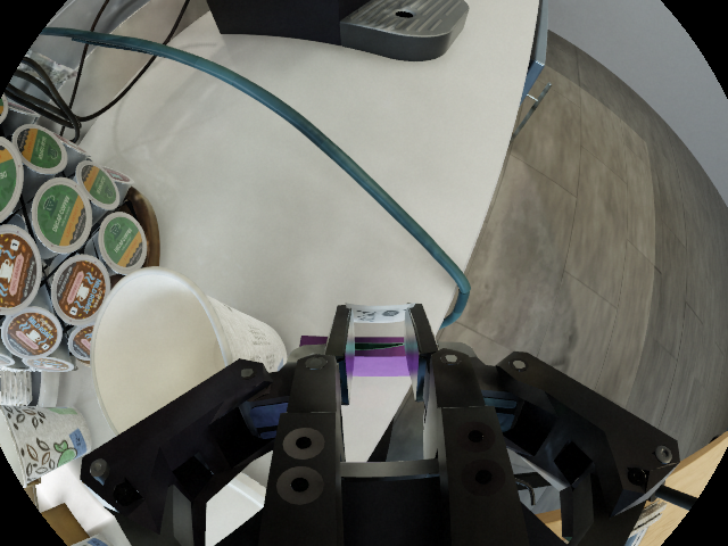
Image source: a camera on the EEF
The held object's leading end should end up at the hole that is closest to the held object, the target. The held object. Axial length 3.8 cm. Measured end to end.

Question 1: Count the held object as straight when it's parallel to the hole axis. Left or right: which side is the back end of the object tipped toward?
Right
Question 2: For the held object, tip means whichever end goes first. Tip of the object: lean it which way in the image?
Right
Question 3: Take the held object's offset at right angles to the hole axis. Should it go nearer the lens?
Yes
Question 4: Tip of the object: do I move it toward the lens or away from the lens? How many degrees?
Toward the lens, 24°
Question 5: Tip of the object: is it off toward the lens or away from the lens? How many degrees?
Away from the lens, 24°
